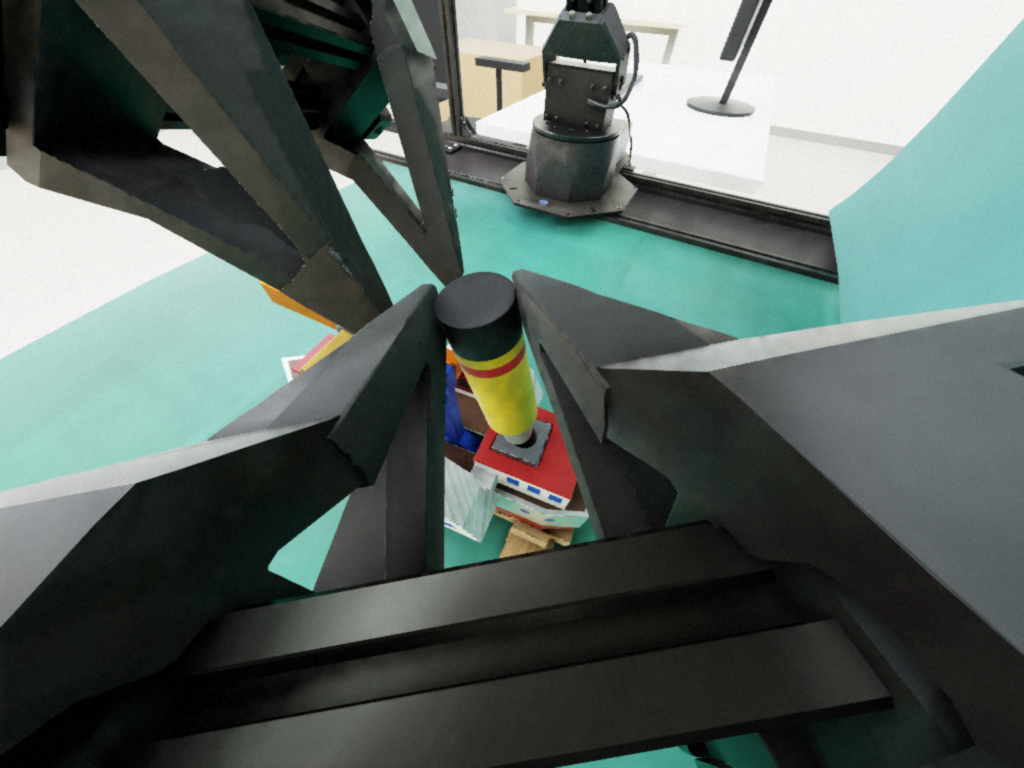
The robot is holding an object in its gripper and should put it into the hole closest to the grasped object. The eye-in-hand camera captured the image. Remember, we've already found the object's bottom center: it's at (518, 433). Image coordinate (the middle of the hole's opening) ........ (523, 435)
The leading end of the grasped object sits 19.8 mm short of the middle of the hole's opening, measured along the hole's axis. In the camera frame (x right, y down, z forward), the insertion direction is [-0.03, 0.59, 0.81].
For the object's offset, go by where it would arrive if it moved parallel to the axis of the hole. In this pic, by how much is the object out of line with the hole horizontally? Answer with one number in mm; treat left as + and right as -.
+2.9 mm

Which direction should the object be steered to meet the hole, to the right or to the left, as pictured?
It should be steered to the right.

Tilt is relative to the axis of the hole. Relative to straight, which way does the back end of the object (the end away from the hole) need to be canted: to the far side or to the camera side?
Far side

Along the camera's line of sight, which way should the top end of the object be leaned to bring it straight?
Away from the camera

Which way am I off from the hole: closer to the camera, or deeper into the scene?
Closer to the camera.

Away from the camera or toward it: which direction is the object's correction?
Away from the camera.

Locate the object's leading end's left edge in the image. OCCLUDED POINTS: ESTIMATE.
(505, 432)

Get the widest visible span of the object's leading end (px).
26 px

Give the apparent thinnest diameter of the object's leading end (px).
24 px

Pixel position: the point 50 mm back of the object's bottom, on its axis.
(498, 372)

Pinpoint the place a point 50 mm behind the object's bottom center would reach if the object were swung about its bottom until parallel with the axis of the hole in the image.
(524, 367)

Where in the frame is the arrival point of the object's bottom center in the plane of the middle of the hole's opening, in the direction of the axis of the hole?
(516, 450)
